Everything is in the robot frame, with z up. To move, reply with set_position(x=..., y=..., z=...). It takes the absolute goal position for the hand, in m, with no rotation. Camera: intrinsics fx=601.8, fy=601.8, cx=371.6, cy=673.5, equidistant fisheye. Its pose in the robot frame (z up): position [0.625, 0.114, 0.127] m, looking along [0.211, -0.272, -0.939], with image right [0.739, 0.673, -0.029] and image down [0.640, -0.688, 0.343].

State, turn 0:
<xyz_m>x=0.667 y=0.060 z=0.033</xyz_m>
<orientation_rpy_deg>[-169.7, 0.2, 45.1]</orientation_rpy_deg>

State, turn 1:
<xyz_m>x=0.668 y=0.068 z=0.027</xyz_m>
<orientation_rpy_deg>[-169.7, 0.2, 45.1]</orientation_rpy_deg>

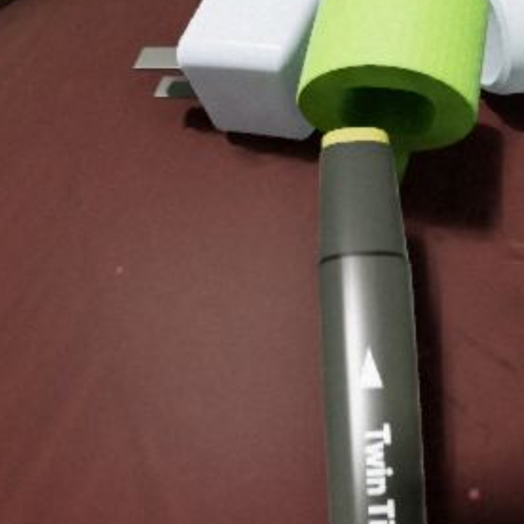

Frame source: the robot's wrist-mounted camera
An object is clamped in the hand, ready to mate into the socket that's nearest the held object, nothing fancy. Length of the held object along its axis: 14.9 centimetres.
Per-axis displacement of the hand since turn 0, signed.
x=0.001 y=0.008 z=-0.006
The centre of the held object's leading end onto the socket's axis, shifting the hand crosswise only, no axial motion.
set_position(x=0.672, y=0.071, z=0.031)
